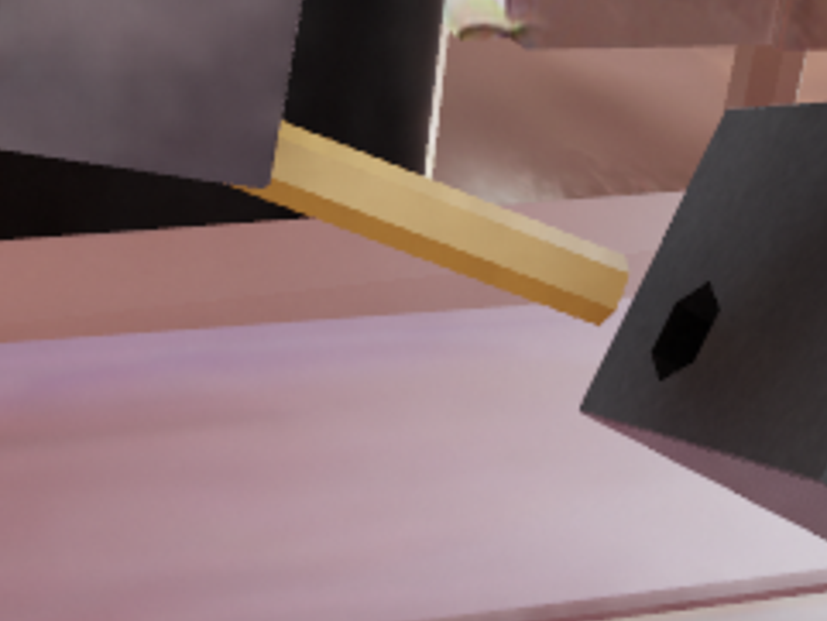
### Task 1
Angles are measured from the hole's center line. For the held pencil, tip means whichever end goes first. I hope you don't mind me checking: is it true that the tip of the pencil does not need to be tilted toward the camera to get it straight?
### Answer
Yes
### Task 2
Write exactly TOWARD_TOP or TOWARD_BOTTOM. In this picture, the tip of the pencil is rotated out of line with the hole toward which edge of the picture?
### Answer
TOWARD_TOP
